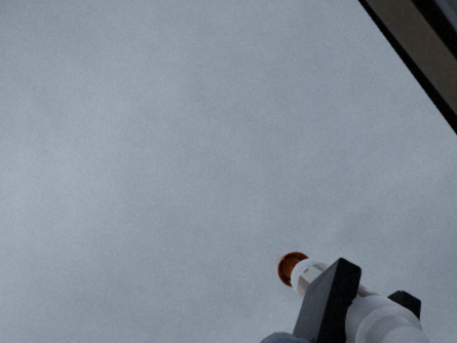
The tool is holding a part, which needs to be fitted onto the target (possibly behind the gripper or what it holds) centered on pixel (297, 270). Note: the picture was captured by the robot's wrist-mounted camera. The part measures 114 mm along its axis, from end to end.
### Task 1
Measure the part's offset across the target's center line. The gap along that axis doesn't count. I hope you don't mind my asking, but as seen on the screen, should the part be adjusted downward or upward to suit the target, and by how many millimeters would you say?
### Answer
Upward, 1.3 mm
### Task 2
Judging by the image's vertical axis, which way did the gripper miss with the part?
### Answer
Down
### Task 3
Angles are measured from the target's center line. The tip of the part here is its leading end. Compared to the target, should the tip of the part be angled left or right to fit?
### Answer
Left.
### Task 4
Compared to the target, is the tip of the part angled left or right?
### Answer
Right.
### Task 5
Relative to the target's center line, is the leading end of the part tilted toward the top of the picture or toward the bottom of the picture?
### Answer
Up
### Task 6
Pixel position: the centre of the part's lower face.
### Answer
(310, 277)
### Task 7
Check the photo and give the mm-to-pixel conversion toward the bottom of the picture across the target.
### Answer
2.0
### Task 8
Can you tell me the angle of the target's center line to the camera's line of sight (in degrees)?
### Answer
13°
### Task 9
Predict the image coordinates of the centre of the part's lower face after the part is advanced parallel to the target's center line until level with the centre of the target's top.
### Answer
(301, 273)
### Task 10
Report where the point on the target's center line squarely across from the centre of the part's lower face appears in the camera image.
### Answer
(305, 275)
